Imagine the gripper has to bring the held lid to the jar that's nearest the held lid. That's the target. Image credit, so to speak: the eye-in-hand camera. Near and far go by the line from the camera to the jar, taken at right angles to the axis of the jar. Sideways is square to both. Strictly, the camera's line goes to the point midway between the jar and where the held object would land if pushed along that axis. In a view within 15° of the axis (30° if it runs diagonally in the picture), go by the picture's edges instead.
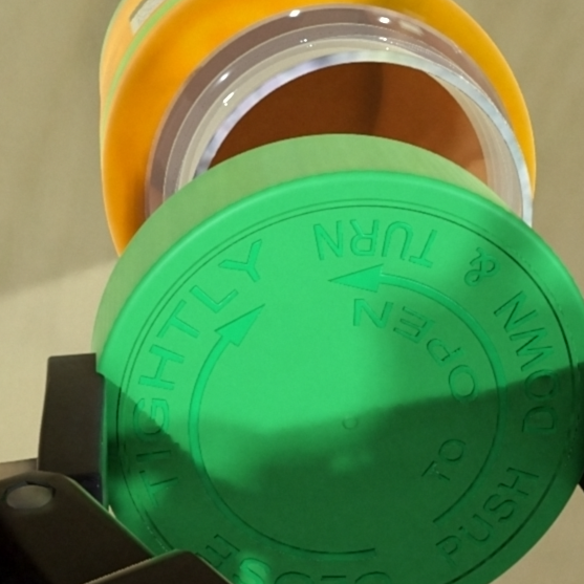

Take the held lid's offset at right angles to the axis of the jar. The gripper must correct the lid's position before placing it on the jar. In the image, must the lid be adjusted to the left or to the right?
To the right
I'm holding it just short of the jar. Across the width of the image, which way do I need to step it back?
To the right.
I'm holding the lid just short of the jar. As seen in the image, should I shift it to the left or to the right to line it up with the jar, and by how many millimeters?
To the right, 15.6 mm
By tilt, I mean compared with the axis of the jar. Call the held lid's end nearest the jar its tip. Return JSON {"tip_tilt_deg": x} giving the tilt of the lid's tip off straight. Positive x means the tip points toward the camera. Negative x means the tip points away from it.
{"tip_tilt_deg": 2}
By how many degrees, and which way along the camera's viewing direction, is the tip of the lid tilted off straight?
2° toward the camera
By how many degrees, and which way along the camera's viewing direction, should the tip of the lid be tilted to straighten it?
2° away from the camera
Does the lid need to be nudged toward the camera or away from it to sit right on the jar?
Toward it
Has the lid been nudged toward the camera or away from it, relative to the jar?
Away from it
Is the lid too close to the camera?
No.
